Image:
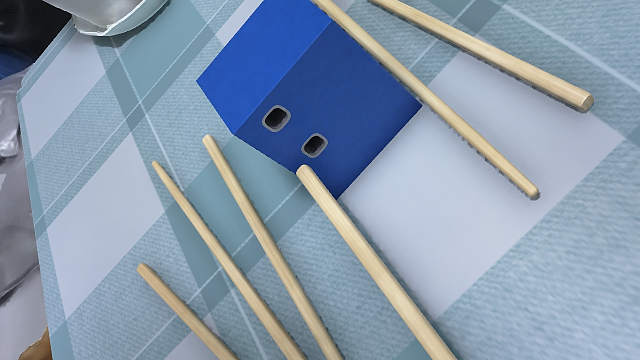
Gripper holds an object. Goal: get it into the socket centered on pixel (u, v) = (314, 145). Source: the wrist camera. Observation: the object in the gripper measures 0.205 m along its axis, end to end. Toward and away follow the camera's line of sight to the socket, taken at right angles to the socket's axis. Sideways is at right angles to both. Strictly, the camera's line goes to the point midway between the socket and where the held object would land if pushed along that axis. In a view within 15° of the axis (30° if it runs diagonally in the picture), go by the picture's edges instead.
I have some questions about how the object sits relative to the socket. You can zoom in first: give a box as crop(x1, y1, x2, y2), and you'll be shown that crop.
crop(240, 100, 350, 210)
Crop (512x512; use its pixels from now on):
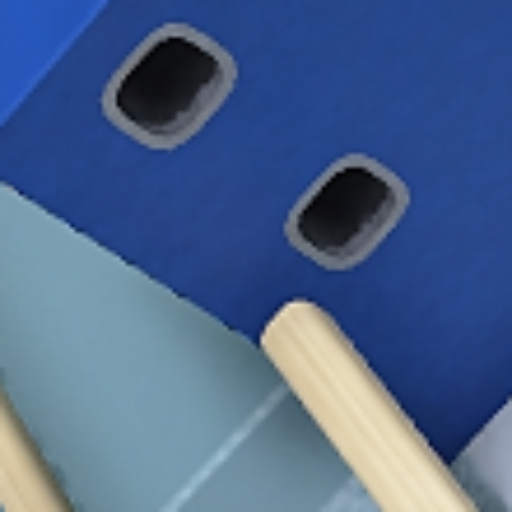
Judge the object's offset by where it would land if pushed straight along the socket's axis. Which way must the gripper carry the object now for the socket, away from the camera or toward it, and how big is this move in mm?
Toward the camera, 3 mm.
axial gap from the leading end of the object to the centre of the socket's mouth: 3 mm
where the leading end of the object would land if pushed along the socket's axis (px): (278, 308)
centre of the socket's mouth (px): (347, 212)
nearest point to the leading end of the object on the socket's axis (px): (363, 231)
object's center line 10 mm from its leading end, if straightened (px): (350, 402)
